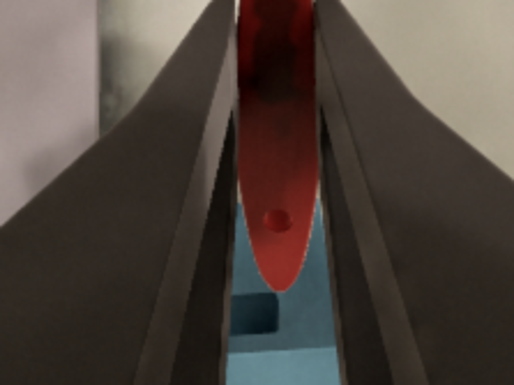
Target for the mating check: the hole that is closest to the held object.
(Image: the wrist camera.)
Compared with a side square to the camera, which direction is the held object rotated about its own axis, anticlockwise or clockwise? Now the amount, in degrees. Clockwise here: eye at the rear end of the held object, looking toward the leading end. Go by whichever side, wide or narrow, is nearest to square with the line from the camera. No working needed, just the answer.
Clockwise, 4°
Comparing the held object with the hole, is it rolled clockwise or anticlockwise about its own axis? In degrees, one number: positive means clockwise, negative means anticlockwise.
7
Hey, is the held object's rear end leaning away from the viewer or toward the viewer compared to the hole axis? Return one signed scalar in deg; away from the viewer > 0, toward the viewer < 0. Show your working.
If it were straight, the held object would be seen about 45° from end-on
It's seen about 42° from end-on
Its rear end leans 45 - 42 = 3° toward the viewer, so its leading end points away from the viewer
Final answer: -3
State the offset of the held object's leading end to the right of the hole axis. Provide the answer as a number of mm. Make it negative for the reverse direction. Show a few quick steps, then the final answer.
Leading end at x=280, y=281, hole at x=230, y=314
Gap along the axis ≈ 5.7 mm
Pushed straight in, it lands at x=281, y=309
Its miss has a component of 50.4 px to the right
Scale that way ≈ 6.28 px/mm
Offset = 50.4 / 6.28 = 8.0 mm
Final answer: 8.0
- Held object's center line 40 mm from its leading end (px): x=276, y=65
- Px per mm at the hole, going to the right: 6.3
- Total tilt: 3°
